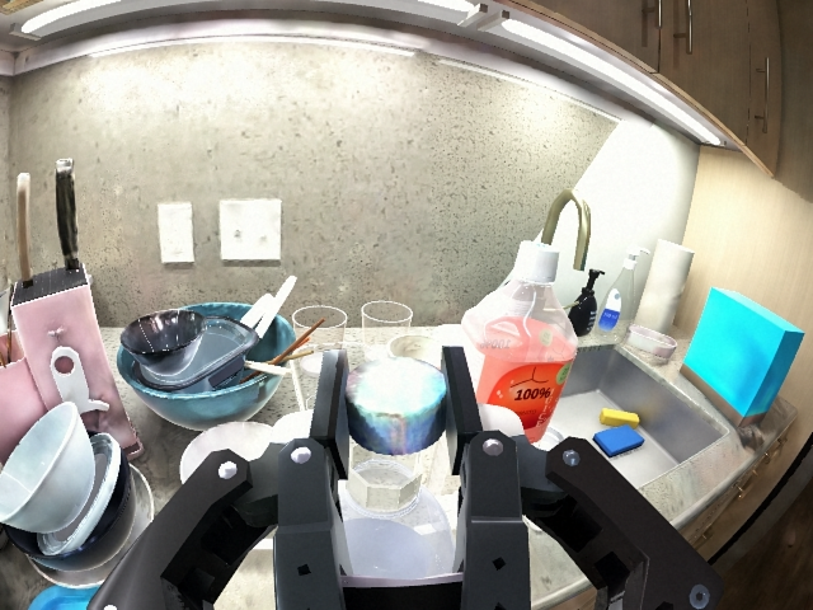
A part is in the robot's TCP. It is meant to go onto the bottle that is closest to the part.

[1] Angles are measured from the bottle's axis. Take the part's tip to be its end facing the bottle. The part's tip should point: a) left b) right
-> a

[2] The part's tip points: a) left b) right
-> b

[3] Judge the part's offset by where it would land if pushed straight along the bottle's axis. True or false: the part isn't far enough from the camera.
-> False

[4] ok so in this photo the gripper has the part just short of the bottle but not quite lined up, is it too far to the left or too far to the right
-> too far to the right

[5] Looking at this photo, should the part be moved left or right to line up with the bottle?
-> It should be moved left.

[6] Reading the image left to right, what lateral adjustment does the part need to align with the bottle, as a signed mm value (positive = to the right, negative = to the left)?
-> -2 mm
